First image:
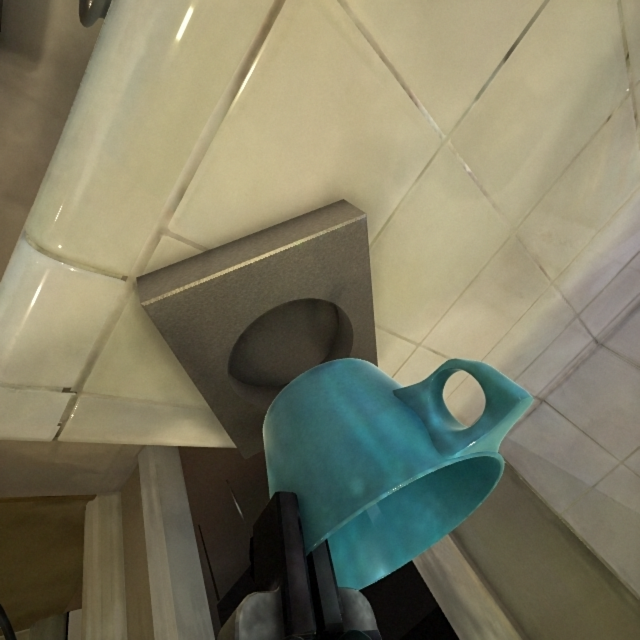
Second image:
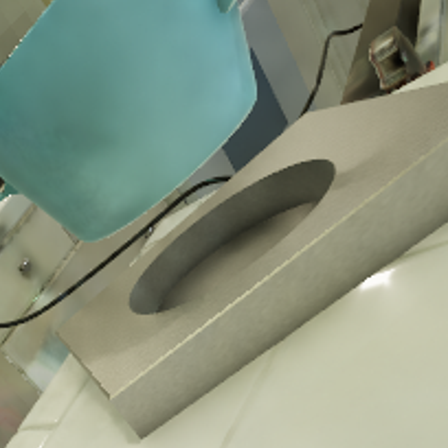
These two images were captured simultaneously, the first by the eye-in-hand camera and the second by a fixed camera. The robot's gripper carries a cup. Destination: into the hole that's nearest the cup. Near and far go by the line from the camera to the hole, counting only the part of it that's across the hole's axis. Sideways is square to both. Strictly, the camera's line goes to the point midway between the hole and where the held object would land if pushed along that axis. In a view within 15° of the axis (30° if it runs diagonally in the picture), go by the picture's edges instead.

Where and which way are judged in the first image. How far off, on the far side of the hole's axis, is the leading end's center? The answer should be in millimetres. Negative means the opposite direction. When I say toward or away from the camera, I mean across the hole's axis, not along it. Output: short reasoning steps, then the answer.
The first image: leading end at (326, 407), hole at (296, 357)
The second image: leading end at (162, 176), hole at (218, 241)
Let g be the gap along the axis, d the offset away from the first image's camera, and s the offset to the right in the first image
s ≈ -0.3 mm
In the first image it looks 29.5 mm out along the axis: 0.74 g + 0.67 d = 29.5
In the second image it looks 32.5 mm out along the axis: 0.94 g - 0.15 d - 0.31 s = 32.5
Solving: g = 35.3 mm, d = 5.1 mm
So: 5.1
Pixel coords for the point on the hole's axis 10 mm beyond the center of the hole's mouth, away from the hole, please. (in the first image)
(303, 368)
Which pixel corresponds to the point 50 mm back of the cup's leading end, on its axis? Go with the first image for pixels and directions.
(380, 499)
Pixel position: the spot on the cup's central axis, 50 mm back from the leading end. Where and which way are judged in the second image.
(86, 53)
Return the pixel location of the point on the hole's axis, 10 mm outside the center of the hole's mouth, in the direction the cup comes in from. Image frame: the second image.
(206, 220)
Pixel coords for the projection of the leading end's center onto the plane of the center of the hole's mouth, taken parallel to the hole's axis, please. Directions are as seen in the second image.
(208, 250)
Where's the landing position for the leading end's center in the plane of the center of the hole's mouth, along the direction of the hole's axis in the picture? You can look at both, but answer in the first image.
(298, 362)
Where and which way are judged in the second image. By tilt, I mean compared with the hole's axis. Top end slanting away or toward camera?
away
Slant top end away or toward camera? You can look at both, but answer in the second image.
toward
